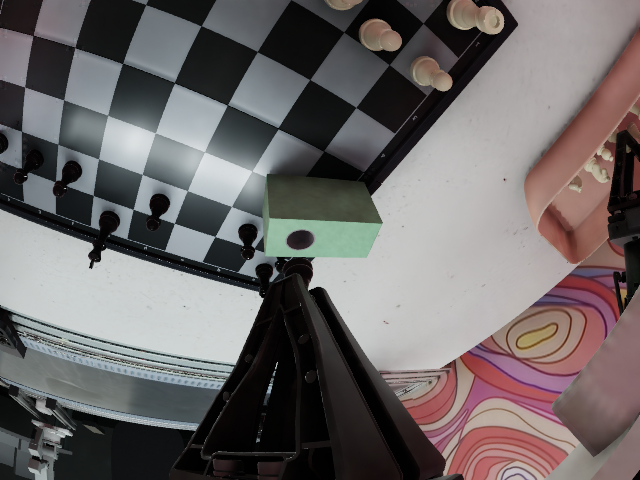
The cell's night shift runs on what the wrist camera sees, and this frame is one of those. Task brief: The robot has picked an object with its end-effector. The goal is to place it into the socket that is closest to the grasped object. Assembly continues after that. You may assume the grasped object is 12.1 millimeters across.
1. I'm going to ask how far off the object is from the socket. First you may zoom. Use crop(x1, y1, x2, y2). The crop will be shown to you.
crop(230, 150, 360, 280)
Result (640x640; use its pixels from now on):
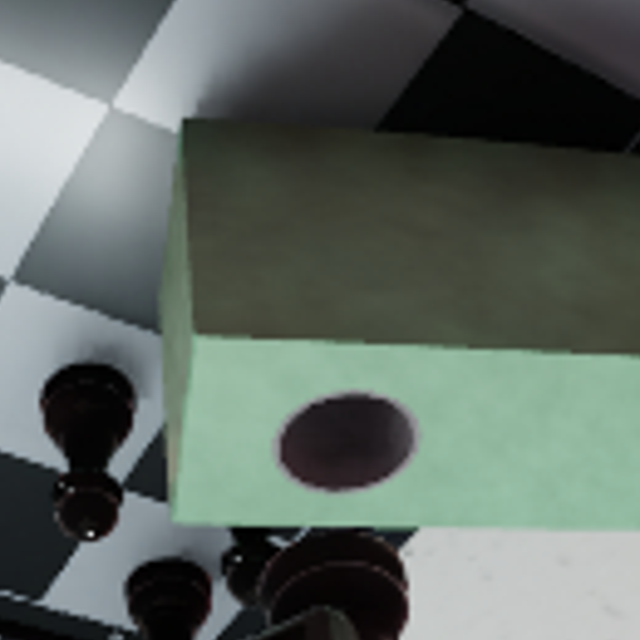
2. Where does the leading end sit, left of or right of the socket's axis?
Left
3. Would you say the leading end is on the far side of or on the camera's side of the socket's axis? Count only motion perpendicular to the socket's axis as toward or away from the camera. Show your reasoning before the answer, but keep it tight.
Leading end at (331, 577), socket at (346, 444)
Gap along the axis ≈ 24.0 mm
Pushed straight in, it lands at (302, 378)
Its miss has a component of 71.5 px towards the camera
Scale that way ≈ 7.45 px/mm
Offset = 71.5 / 7.45 = 9.6 mm
Answer: Camera's side
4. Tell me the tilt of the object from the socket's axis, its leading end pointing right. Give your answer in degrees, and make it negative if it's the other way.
-1
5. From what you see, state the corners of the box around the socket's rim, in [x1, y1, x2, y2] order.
[278, 394, 413, 490]
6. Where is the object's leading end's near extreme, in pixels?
(322, 528)
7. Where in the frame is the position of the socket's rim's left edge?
(279, 454)
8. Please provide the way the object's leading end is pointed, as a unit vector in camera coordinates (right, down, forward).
[-0.19, -0.69, 0.70]
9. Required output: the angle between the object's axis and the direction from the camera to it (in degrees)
50
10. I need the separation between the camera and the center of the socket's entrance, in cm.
14.7 cm
